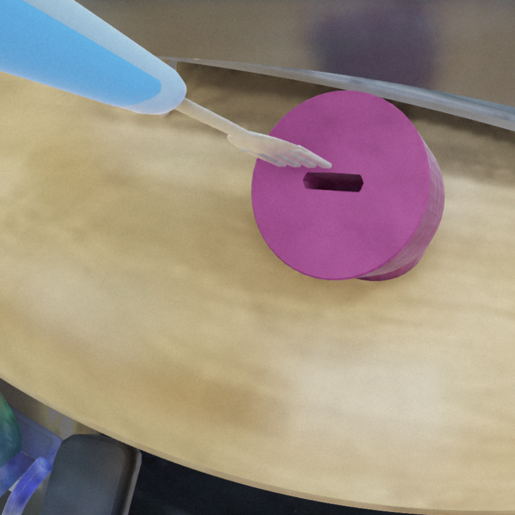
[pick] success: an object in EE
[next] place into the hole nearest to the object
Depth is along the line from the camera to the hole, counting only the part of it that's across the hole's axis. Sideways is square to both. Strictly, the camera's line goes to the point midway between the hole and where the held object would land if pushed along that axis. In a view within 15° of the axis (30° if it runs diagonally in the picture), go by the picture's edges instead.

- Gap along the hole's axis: 28 mm
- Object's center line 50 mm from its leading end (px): [187, 109]
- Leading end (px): [304, 165]
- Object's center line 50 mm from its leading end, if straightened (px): [184, 110]
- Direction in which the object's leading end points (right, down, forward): [0.35, 0.14, 0.93]
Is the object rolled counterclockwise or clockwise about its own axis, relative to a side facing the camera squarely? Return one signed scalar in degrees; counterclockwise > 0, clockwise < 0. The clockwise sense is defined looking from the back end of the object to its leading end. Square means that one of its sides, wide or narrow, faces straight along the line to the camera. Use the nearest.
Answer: 21
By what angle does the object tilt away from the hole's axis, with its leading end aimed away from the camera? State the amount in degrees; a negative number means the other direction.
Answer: 1
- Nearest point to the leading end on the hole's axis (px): [294, 164]
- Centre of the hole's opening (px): [332, 181]
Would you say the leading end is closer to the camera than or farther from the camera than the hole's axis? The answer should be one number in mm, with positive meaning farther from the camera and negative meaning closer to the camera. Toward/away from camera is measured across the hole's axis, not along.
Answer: -3
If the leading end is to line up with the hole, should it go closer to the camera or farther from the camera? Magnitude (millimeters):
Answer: Farther, 3 mm
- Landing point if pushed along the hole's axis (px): [340, 182]
